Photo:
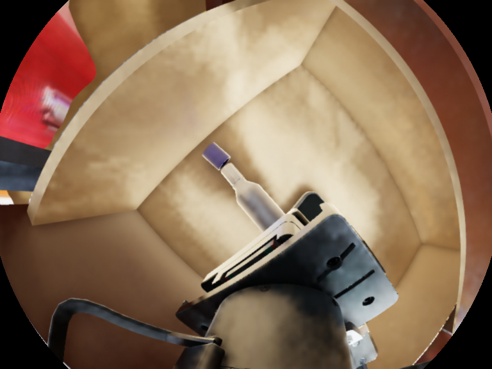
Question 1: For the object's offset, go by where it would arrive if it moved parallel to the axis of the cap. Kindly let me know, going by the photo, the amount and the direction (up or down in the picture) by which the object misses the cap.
Down, 2.1 mm
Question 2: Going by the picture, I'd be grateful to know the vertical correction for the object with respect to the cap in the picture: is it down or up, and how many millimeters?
Up, 2.1 mm
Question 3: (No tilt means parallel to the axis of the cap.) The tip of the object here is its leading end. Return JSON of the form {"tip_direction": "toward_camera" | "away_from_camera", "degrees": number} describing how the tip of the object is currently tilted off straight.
{"tip_direction": "away_from_camera", "degrees": 15}
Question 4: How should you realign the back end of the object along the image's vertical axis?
Tilt it up
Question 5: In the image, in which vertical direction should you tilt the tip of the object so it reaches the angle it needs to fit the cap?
Down
